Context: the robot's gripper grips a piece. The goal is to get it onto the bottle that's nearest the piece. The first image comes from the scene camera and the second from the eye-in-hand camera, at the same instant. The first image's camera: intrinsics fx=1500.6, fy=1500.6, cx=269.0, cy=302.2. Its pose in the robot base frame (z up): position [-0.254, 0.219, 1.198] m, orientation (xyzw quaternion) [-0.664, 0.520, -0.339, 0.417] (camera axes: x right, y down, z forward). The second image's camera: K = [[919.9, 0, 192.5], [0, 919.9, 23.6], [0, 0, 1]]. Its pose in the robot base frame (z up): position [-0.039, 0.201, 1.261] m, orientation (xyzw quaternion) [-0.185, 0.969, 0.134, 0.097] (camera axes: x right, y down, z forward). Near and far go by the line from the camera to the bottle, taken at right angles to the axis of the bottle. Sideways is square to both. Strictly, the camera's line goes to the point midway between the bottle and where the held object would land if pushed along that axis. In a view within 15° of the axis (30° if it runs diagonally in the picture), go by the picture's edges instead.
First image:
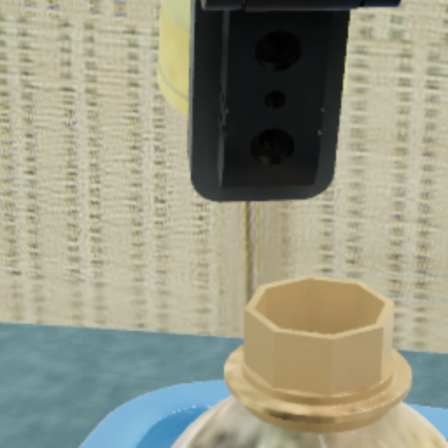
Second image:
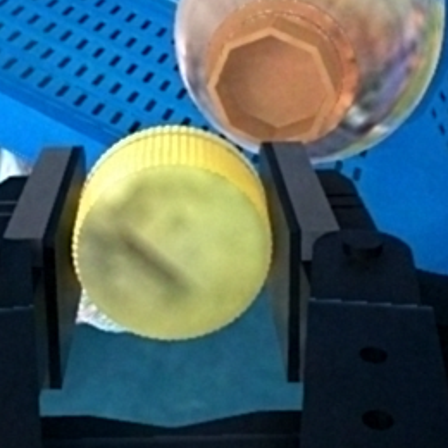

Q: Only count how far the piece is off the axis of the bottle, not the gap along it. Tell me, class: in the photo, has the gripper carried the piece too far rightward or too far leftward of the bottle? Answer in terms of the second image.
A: It has carried it too far leftward.
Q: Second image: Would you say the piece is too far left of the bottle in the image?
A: Yes
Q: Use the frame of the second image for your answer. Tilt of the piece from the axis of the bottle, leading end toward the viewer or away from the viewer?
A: away
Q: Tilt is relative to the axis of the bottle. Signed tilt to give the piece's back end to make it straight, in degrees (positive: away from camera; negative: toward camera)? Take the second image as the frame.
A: +7°
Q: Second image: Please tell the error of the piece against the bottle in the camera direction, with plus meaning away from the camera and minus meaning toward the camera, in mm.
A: +14.0 mm
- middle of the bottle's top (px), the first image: x=319, y=305
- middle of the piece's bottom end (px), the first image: x=251, y=80
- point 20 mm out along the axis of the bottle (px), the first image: x=323, y=192
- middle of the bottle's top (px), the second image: x=269, y=90
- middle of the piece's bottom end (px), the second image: x=173, y=214
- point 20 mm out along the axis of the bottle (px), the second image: x=251, y=124
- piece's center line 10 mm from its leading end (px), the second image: x=173, y=242
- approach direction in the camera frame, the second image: [0.24, -0.22, 0.95]
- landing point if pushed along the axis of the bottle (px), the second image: x=219, y=138
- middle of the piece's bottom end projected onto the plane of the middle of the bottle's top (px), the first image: x=249, y=283
